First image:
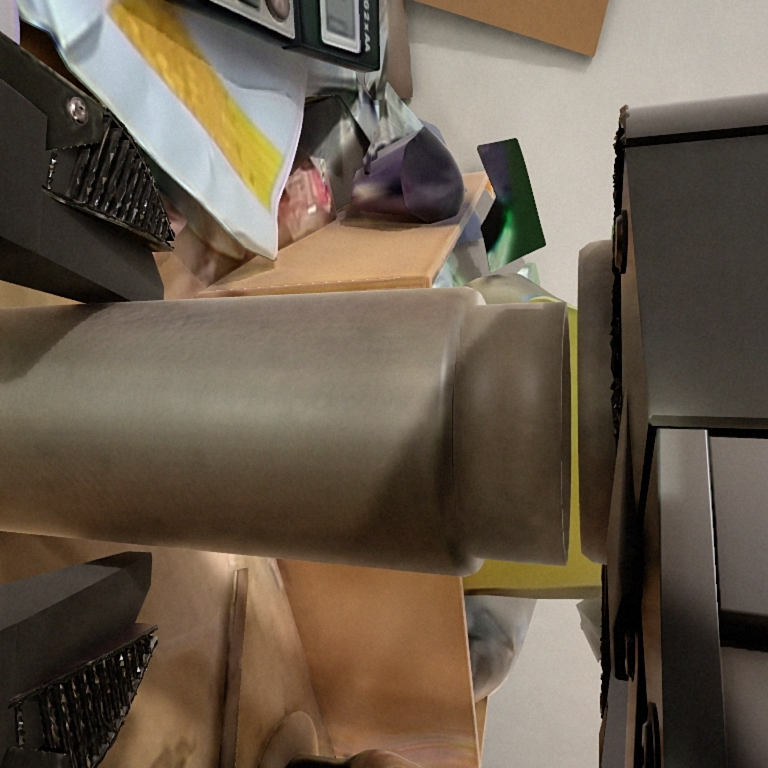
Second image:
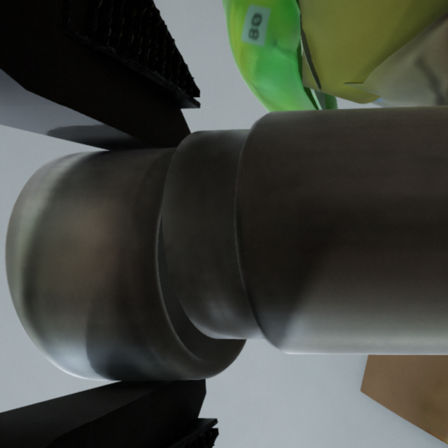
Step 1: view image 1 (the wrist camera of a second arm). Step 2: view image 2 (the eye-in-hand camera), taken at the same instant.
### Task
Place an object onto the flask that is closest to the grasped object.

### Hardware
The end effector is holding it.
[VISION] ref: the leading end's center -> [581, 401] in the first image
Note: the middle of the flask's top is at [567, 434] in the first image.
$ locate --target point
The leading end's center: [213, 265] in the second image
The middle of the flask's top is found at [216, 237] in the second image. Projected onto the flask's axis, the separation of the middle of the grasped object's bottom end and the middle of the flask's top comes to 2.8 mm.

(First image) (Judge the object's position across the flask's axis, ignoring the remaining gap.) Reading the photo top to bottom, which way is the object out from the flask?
Toward the top
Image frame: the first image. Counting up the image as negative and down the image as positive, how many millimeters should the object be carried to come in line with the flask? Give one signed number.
+6.8 mm
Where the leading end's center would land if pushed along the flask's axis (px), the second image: [223, 265]
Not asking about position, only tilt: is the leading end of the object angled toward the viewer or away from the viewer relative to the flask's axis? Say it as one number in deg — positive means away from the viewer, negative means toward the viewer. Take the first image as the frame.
0
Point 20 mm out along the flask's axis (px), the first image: [673, 436]
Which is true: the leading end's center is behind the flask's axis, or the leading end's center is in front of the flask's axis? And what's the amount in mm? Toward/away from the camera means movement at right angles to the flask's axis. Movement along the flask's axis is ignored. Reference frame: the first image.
In front, 3.9 mm
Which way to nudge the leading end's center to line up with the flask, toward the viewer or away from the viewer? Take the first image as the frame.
Away
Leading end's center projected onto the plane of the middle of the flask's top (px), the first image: [566, 400]
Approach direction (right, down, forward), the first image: [-0.95, 0.00, 0.32]
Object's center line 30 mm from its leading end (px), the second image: [109, 267]
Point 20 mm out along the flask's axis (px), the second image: [145, 239]
